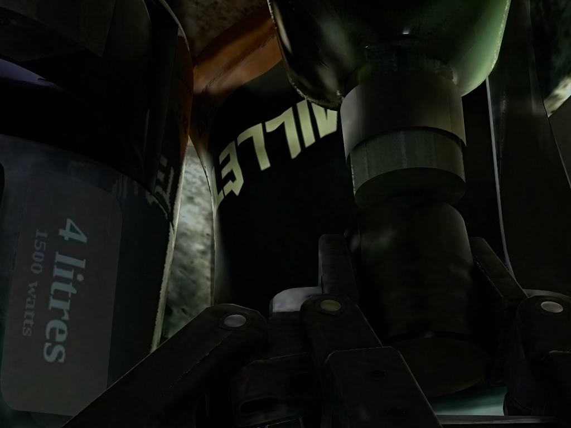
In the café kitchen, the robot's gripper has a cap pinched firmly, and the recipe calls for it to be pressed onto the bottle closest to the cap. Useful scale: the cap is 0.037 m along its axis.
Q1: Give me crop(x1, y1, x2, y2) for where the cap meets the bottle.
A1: crop(240, 118, 550, 428)
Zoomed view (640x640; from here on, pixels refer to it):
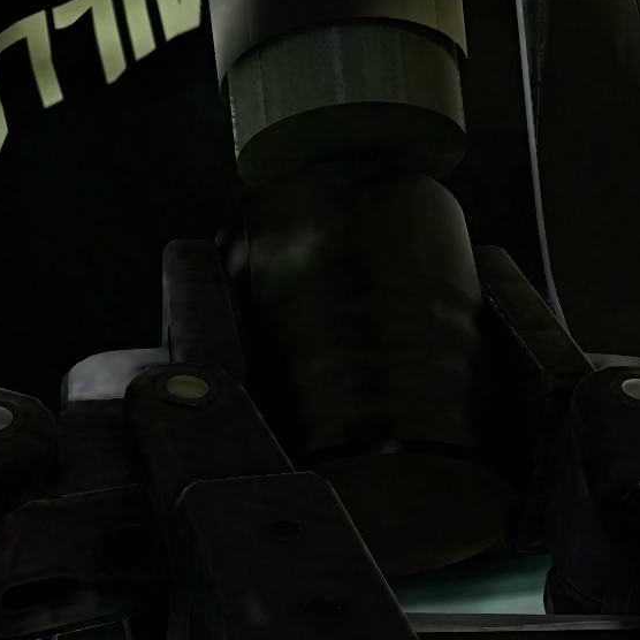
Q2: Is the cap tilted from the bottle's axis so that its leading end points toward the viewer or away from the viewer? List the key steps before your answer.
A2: If it were straight, the cap would be seen about 67° from end-on
It's seen about 52° from end-on
Its rear end leans 67 - 52 = 15° toward the viewer, so its leading end points away from the viewer
Answer: Away
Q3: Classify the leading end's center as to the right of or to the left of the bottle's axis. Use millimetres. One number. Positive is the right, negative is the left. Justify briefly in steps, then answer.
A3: Leading end at (338, 243), bottle at (350, 158)
Gap along the axis ≈ 7.5 mm
Pushed straight on, it lands at (333, 189)
Its miss has a component of 20.4 px to the left
Scale that way ≈ 8.22 px/mm
Offset = 20.4 / 8.22 = 2.5 mm
Answer: -2.5
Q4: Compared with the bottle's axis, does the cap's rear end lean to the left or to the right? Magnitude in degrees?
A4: Right, 2°
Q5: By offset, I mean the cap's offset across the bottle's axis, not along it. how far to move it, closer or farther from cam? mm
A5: closer, 8.1 mm
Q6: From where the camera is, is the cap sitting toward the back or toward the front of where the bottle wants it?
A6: back
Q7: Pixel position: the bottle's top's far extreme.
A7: (354, 206)
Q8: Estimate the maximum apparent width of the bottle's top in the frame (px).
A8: 231 px
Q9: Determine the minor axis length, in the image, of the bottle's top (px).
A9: 102 px
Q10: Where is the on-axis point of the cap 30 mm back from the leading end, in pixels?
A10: (369, 458)
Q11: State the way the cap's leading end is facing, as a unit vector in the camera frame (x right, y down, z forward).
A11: [0.01, -0.76, 0.65]
